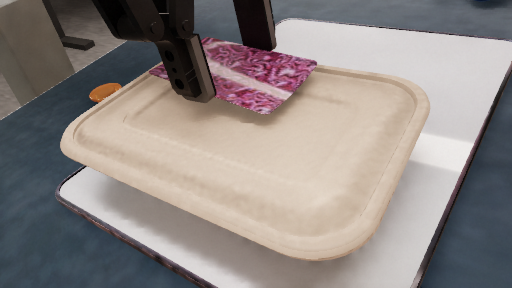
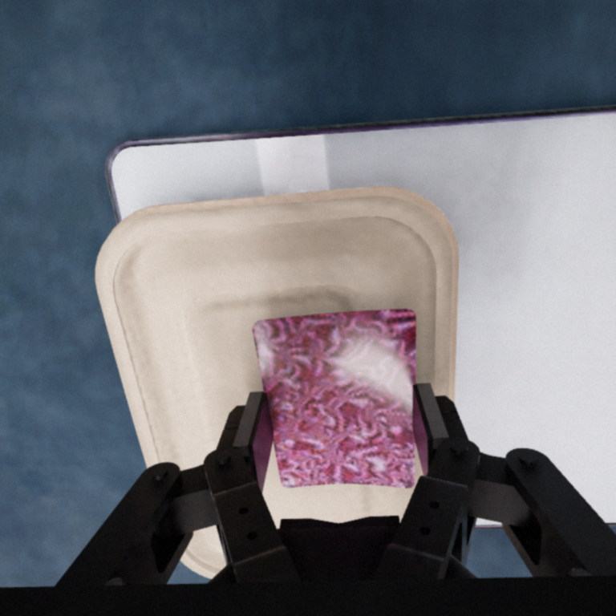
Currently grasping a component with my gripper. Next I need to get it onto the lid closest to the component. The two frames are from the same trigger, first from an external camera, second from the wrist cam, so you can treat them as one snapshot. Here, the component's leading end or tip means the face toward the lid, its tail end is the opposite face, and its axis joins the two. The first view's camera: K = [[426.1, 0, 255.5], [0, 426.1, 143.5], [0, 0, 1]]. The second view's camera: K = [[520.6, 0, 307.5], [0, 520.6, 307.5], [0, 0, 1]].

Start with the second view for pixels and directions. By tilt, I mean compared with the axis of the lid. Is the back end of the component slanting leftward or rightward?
It slants rightward.
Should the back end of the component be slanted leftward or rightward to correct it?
It should be slanted leftward.
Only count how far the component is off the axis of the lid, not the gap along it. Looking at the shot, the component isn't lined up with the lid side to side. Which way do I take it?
Left
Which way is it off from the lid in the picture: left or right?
Right
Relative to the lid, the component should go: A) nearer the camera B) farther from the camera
B
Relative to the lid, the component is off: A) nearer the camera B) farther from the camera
A
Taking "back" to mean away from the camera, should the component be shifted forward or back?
back
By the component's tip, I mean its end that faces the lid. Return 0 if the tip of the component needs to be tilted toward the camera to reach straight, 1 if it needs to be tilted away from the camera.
1
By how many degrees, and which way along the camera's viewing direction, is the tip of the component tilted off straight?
6° toward the camera
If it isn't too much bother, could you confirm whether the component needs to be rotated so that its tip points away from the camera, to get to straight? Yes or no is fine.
Yes
